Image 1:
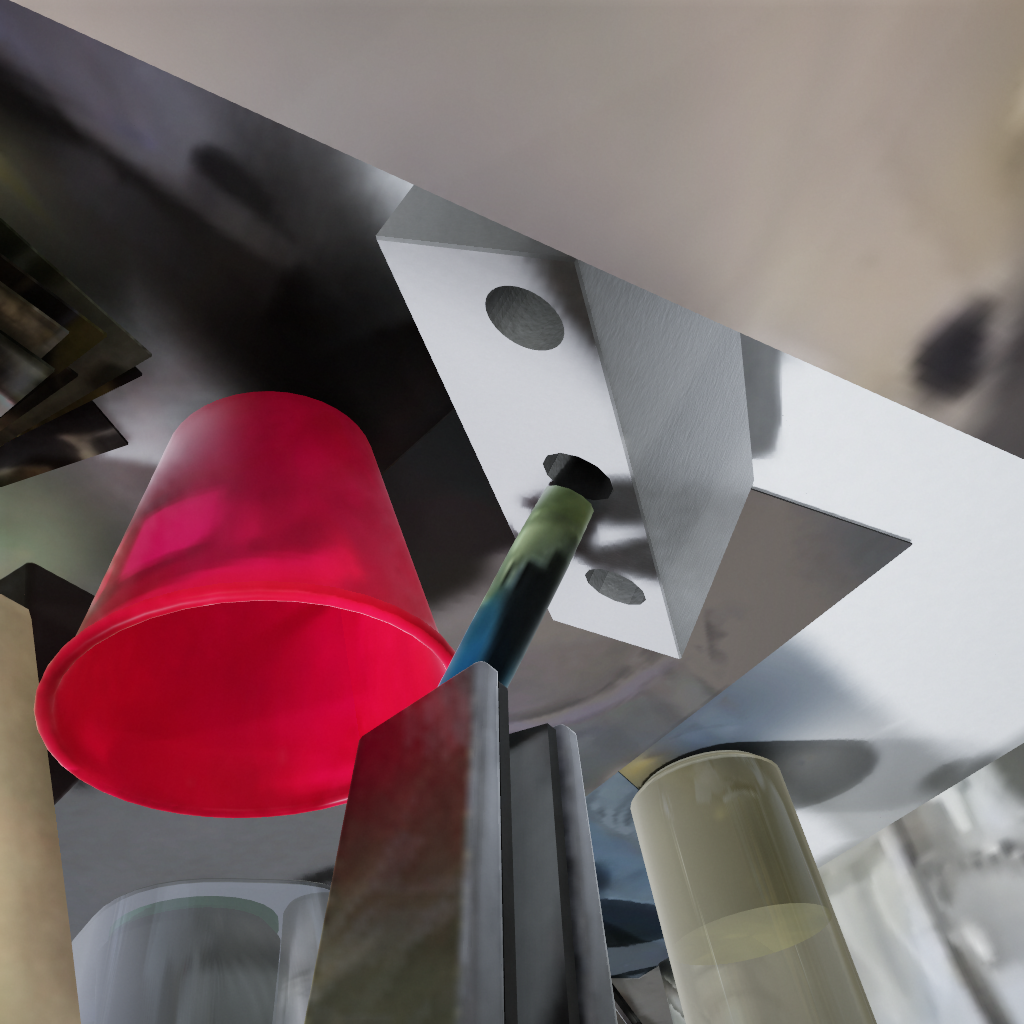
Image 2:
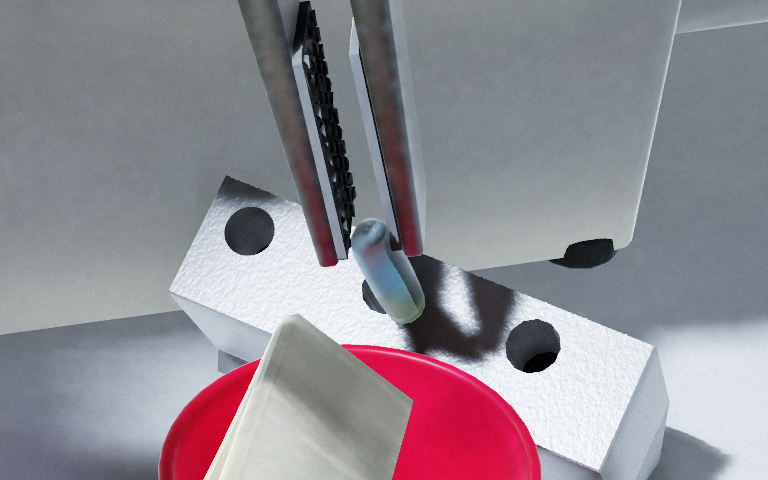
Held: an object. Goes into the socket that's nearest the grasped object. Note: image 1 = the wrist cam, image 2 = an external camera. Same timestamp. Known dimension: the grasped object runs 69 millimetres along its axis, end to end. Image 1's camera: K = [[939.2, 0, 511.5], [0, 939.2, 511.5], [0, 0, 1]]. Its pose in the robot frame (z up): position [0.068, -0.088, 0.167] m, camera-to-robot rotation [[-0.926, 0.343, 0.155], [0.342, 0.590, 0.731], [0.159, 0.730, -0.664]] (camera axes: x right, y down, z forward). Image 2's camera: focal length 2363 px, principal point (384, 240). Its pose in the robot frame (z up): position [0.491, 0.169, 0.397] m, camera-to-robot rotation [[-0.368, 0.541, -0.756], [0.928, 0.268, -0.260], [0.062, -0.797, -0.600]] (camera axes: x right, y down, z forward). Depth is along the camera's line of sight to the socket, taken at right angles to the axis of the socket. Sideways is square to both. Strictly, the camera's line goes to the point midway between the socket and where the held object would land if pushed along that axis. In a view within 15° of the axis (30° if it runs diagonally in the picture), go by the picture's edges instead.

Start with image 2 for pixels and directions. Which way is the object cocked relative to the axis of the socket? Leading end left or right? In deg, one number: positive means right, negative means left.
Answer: -0.4

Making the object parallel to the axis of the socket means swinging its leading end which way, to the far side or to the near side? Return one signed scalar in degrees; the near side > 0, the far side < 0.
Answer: 3.2

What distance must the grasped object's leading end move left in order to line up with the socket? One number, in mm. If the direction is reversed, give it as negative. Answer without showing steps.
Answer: 1.5

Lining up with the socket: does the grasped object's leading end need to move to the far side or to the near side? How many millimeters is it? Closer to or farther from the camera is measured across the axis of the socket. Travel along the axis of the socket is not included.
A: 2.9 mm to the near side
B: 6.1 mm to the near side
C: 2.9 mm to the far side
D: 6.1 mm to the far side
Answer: D
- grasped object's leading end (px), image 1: (568, 500)
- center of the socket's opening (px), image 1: (577, 477)
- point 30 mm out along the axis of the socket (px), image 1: (501, 624)
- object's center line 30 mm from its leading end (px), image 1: (492, 647)
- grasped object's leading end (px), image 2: (405, 304)
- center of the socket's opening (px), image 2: (388, 287)
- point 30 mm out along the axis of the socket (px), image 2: (365, 247)
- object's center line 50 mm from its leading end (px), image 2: (374, 246)
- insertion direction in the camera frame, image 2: [0.17, 0.31, 0.93]
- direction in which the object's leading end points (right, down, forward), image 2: [0.14, 0.27, 0.95]
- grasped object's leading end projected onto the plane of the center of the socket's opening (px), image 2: (406, 305)
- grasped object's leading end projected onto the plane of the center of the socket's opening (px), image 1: (572, 494)
